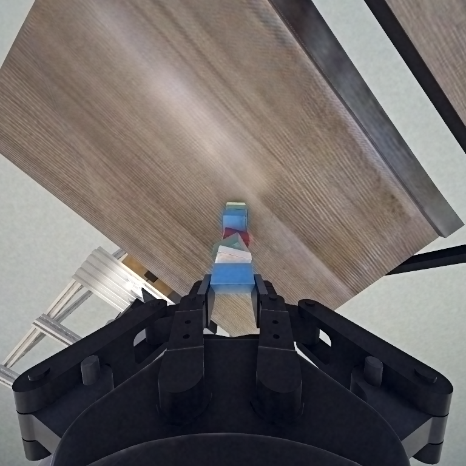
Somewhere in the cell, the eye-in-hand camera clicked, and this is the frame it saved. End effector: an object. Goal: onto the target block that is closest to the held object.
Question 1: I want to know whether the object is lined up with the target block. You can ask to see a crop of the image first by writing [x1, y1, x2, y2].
[180, 220, 280, 320]
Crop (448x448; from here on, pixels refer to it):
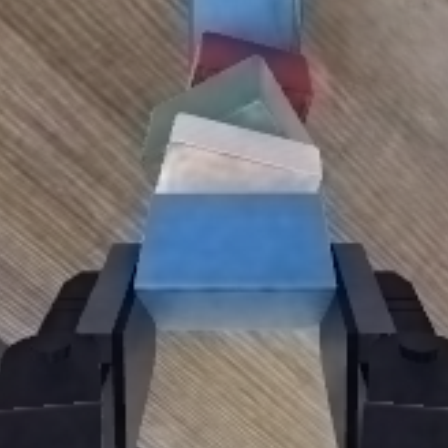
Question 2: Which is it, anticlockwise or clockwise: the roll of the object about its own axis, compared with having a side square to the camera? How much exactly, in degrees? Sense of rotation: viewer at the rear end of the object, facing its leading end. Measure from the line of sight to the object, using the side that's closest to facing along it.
Anticlockwise, 1.3°
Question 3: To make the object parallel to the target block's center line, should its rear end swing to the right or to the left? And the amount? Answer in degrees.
Left, 0.1°
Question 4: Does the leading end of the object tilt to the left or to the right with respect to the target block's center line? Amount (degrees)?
Left, 0.1°
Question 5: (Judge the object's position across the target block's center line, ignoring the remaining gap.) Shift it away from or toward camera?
Away
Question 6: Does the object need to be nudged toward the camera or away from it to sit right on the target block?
Away from it
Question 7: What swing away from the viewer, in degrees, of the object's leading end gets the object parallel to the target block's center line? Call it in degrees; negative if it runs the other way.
+1.2
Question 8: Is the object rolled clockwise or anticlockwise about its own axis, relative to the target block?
Anticlockwise
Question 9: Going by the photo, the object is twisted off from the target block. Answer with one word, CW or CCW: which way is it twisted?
CCW
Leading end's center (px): (237, 259)
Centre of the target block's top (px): (228, 222)
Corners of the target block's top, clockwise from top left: (170, 138), (323, 176), (282, 300), (136, 266)
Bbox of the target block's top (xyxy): [136, 138, 323, 300]
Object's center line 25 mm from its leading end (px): (236, 348)
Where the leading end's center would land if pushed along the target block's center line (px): (238, 212)
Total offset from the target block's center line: 3.0 mm
